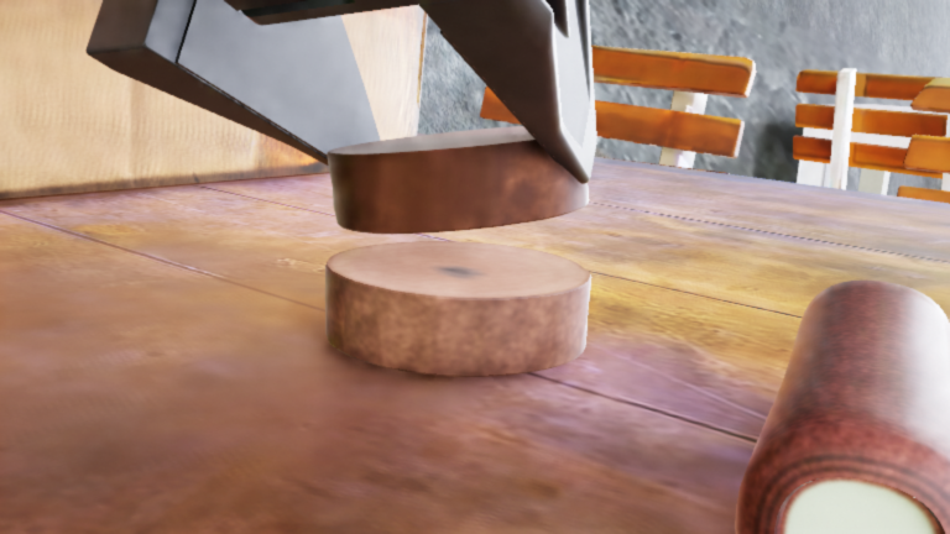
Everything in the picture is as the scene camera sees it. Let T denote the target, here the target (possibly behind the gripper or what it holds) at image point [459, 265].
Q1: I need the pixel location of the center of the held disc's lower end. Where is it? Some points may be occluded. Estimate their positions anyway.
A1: (465, 210)

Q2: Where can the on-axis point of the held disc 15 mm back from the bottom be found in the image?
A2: (459, 152)

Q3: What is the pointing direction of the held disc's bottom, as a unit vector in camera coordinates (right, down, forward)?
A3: [0.09, 0.98, 0.20]

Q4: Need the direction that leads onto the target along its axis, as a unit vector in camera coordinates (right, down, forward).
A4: [-0.06, 0.97, 0.22]

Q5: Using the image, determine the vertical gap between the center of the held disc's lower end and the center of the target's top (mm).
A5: 14.6 mm

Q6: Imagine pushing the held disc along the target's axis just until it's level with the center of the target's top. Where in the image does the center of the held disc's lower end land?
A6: (461, 265)

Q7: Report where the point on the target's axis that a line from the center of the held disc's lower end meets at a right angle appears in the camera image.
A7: (463, 210)

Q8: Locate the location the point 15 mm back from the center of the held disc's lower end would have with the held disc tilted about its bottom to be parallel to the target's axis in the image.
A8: (468, 152)

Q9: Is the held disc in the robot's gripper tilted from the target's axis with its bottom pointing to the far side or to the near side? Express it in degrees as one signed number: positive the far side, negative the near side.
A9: -1

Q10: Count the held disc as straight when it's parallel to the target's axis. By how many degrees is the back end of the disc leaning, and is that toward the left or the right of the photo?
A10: 9°, toward the left.

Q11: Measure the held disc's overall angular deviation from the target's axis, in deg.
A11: 9°
